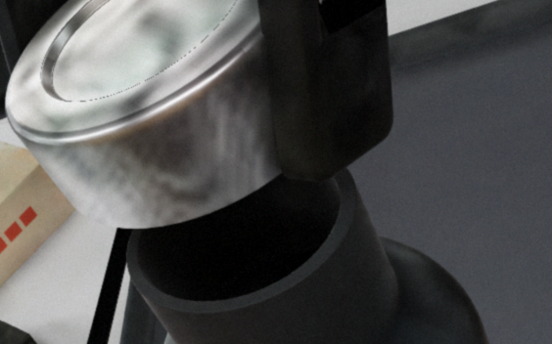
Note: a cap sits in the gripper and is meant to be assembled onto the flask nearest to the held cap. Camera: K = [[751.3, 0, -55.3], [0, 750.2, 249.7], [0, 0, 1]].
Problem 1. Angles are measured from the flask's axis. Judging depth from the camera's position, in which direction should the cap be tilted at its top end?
Away from the camera's position

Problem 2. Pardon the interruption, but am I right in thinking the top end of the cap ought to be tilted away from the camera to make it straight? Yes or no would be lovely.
Yes

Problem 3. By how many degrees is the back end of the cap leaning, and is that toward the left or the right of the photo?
2°, toward the left.

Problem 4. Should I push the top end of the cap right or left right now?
Right

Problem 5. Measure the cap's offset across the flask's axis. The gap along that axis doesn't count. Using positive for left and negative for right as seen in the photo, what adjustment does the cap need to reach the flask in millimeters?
+3.3 mm

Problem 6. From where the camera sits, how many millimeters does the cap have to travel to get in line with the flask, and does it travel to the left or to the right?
3.3 mm, to the left
